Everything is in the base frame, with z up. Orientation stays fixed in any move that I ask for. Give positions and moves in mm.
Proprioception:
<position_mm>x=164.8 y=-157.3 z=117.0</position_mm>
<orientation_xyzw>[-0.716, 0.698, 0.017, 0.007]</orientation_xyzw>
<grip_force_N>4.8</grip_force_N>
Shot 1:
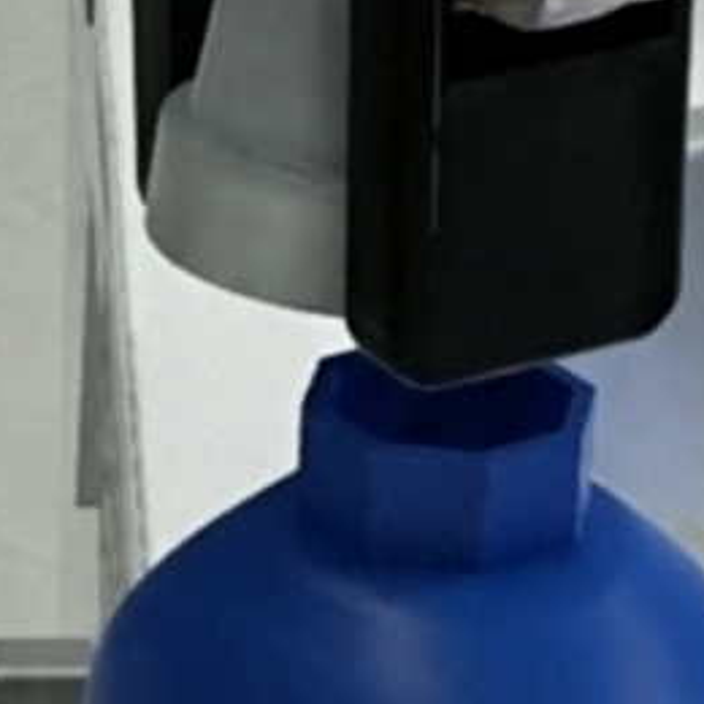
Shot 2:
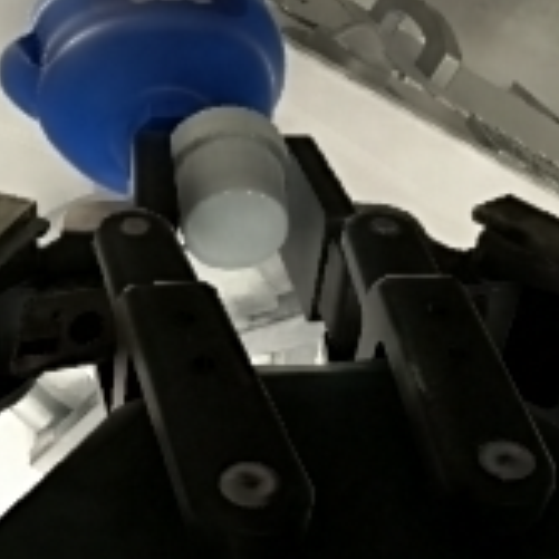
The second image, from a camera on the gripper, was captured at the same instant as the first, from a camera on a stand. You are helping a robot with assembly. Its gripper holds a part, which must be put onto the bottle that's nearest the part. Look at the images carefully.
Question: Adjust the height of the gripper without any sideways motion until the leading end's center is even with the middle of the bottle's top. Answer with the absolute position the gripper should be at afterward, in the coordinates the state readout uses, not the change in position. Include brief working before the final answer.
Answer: Now at x=164.8 y=-157.3 z=117.0
Move by x=0.0 y=0.0 z=-6.3
x: 164.8 + 0.0 = 164.8
y: -157.3 + 0.0 = -157.3
z: 117.0 - 6.3 = 110.7
Final answer: x=164.8 y=-157.3 z=110.7

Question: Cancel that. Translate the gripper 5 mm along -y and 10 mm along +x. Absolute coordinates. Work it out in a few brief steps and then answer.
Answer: Now at x=164.8 y=-157.3 z=117.0
Move by x=10.0 y=-5.0 z=0.0
x: 164.8 + 10.0 = 174.8
y: -157.3 - 5.0 = -162.3
z: 117.0 + 0.0 = 117.0
Final answer: x=174.8 y=-162.3 z=117.0
